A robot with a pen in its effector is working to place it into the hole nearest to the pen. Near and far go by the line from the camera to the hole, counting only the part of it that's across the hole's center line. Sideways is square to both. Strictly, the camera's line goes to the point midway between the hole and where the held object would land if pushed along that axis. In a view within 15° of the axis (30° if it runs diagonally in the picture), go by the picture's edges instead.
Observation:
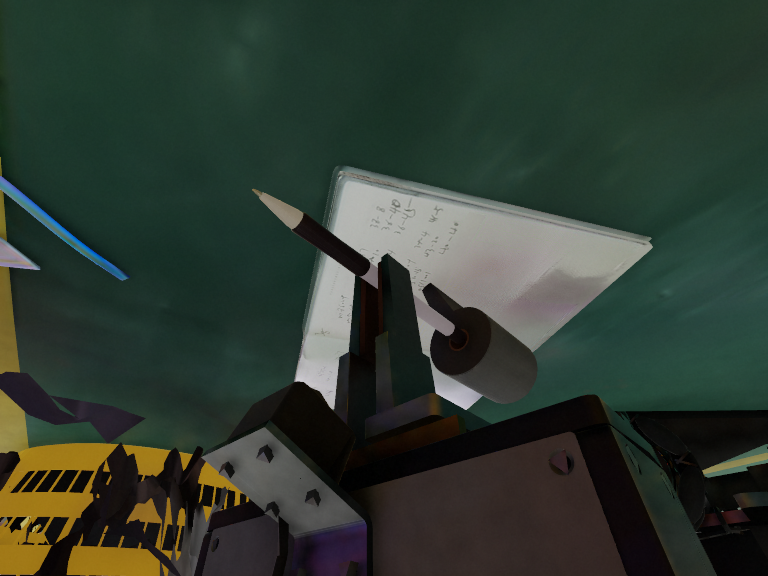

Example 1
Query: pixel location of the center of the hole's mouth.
(458, 339)
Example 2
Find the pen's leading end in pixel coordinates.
(460, 337)
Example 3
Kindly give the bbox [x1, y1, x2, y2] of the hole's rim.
[450, 330, 467, 349]
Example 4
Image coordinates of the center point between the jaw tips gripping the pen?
(382, 274)
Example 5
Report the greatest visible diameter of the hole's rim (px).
20 px
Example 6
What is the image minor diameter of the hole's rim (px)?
15 px
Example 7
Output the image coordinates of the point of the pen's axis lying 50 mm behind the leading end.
(405, 298)
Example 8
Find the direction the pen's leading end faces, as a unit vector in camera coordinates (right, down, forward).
[0.67, 0.47, 0.58]
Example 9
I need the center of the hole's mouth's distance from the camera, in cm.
22.0 cm
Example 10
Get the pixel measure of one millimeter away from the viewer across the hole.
1.3
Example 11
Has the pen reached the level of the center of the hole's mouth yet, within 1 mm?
yes
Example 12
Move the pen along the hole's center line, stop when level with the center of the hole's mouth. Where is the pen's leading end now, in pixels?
(460, 337)
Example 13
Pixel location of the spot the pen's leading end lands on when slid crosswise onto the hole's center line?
(458, 339)
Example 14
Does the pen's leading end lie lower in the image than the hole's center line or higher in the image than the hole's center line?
higher
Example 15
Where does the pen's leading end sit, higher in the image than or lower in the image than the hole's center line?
higher
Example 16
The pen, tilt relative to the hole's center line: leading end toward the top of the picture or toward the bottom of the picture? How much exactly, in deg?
down, 1°
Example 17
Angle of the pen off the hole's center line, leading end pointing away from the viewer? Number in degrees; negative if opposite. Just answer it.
+1
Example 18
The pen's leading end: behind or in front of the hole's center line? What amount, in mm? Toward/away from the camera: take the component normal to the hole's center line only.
in front, 0.3 mm
